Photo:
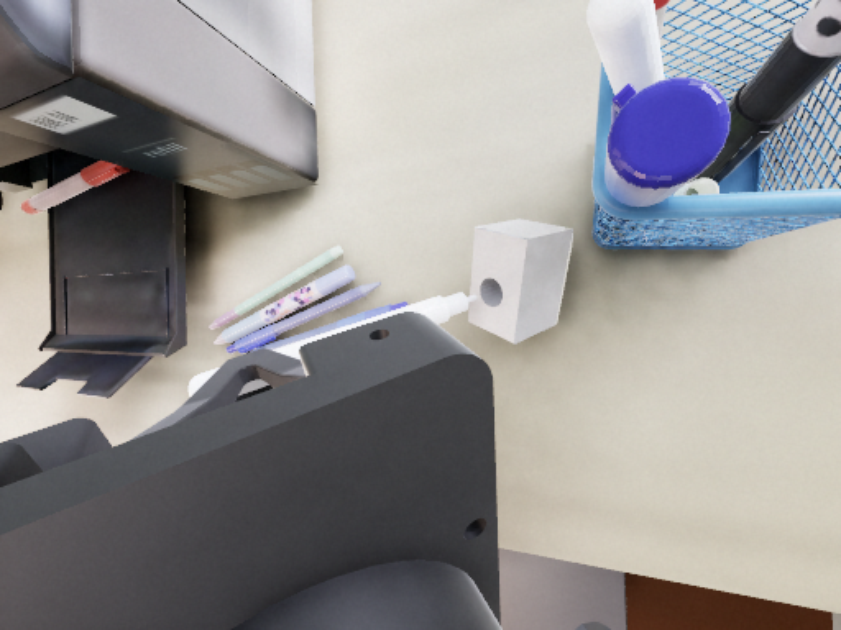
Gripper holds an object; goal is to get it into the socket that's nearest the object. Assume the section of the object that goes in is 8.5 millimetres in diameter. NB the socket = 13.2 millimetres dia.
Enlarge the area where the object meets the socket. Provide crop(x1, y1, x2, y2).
crop(380, 240, 550, 410)
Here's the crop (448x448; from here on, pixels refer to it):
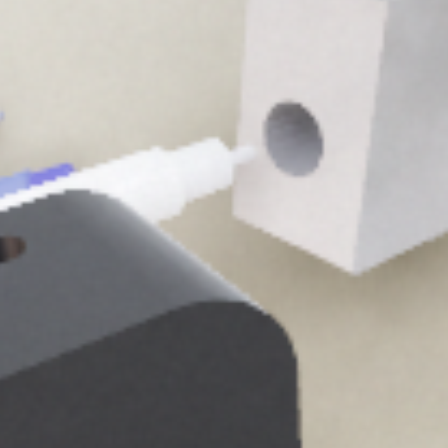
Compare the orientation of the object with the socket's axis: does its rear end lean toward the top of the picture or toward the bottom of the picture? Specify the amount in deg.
1 degree down
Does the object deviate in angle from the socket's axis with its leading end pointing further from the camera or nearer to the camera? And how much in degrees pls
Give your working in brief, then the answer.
If it were straight, the object would be seen about 46° from end-on
It's seen about 60° from end-on
Its rear end leans 60 - 46 = 14° further from the camera, so its leading end points nearer to the camera
So: 14 degrees nearer
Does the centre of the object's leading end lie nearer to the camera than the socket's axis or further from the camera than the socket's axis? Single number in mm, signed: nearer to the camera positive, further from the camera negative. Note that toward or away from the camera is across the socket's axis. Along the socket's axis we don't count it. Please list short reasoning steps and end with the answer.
Leading end at (254, 150), socket at (292, 139)
Gap along the axis ≈ 2.0 mm
Pushed straight in, it lands at (262, 148)
Its miss has a component of 30.9 px further from the camera
Scale that way ≈ 4.18 px/mm
Offset = 30.9 / 4.18 = 7.4 mm
So: -7.4
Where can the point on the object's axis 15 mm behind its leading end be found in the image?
(181, 176)
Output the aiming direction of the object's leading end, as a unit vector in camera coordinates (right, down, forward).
[0.88, -0.30, 0.35]
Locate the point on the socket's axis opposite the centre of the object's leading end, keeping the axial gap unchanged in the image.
(284, 142)
